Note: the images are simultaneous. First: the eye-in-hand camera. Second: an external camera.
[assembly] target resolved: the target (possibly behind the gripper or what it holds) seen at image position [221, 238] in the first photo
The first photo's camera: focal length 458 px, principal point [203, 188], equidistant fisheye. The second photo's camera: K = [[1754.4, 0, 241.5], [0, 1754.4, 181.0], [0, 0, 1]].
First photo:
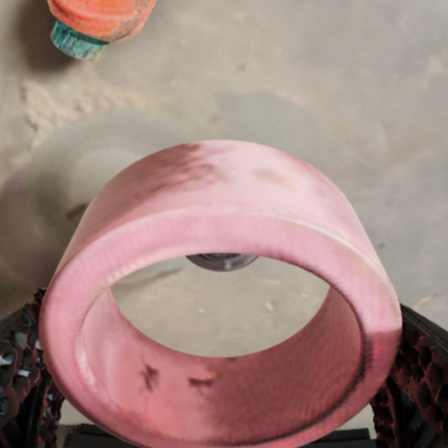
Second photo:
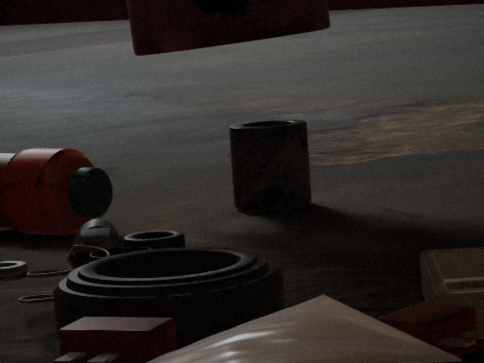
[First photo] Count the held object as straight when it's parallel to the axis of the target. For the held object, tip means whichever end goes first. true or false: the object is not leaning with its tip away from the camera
false

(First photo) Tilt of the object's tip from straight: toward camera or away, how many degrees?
Away, 4°

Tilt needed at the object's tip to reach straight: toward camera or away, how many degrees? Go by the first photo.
Toward, 4°

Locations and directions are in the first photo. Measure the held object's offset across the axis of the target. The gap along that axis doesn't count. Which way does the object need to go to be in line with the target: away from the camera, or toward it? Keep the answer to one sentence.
It needs to go away from the camera.
